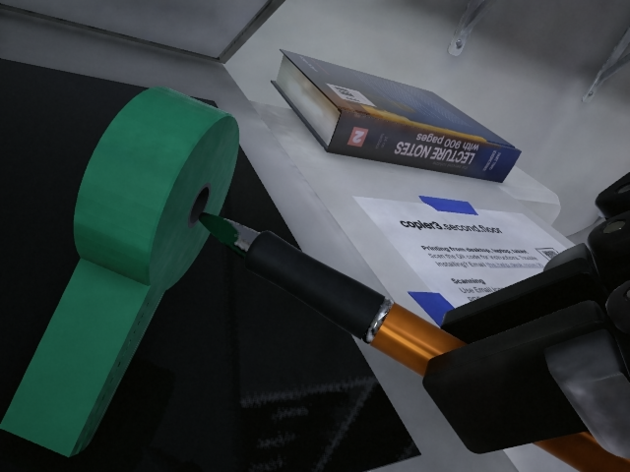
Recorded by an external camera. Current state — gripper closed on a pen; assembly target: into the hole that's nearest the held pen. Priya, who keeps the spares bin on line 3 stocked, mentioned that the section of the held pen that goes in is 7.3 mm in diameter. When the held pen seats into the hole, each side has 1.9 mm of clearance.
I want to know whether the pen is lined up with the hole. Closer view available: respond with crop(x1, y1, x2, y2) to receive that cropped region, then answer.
crop(150, 150, 330, 330)
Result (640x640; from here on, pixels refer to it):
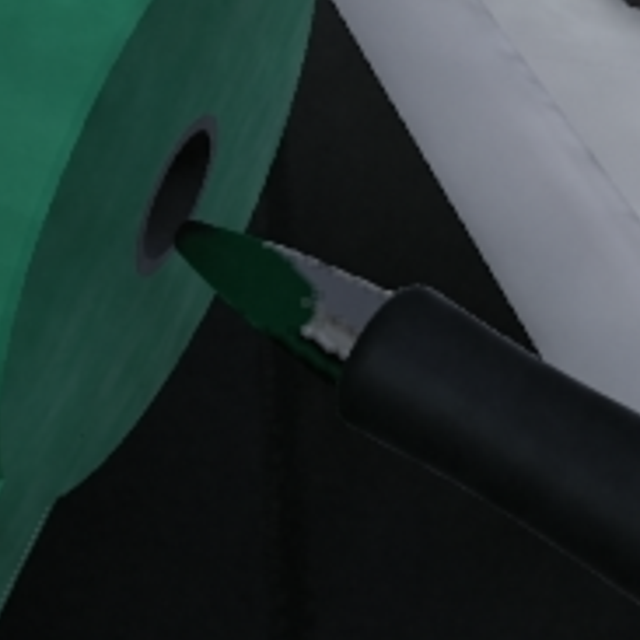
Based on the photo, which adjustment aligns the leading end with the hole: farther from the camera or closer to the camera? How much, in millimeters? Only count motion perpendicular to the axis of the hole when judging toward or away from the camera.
3.2 mm farther
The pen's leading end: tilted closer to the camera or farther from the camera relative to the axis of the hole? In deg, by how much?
11 degrees farther
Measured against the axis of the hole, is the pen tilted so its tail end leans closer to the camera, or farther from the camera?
Closer
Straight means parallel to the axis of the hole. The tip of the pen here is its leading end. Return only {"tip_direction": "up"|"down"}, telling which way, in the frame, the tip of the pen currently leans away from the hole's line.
{"tip_direction": "up"}
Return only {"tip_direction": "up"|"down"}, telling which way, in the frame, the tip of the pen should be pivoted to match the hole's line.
{"tip_direction": "down"}
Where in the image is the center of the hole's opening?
(178, 195)
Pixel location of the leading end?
(182, 233)
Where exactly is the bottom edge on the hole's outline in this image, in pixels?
(149, 261)
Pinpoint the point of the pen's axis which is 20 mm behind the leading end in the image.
(399, 362)
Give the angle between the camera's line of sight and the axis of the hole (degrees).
75
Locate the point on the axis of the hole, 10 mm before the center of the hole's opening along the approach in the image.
(295, 245)
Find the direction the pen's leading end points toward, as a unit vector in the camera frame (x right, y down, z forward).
[-0.85, -0.48, 0.21]
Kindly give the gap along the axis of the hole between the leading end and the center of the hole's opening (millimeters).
2.4
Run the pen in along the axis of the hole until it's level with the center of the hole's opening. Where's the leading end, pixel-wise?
(154, 221)
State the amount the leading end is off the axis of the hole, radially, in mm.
4.1
